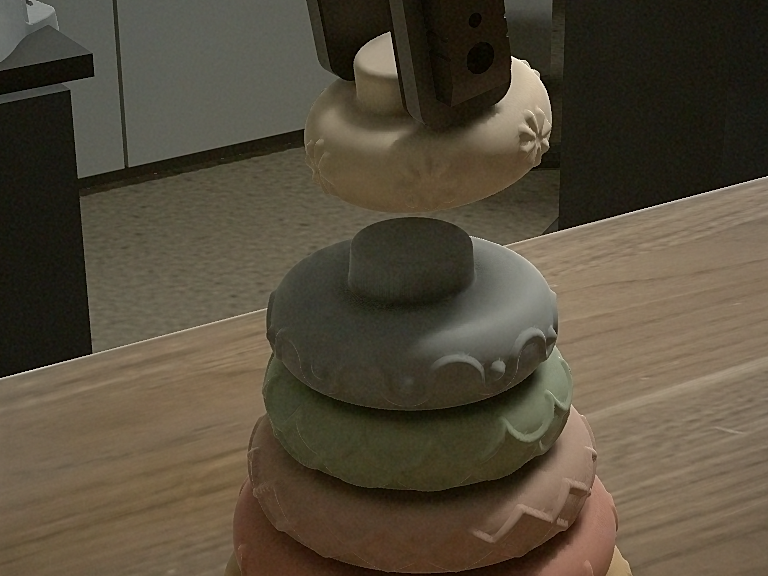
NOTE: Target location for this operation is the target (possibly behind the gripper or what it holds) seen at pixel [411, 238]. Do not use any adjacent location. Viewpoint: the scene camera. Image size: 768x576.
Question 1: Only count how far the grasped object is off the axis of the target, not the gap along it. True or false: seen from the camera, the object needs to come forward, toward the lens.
True

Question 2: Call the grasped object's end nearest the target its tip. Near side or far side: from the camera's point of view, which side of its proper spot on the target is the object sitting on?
Far side

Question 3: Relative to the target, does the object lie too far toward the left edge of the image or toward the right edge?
It lies too far toward the right edge.

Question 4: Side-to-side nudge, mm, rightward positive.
-4.6 mm

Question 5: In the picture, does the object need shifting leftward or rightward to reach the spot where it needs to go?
It needs shifting leftward.

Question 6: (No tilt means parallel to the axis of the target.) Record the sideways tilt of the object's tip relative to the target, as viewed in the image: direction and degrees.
Right, 9°

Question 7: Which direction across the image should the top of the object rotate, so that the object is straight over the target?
Right

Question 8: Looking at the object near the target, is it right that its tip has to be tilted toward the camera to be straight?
Yes

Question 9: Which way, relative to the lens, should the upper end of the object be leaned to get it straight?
Away from the lens

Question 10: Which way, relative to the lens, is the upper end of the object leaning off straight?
Toward the lens
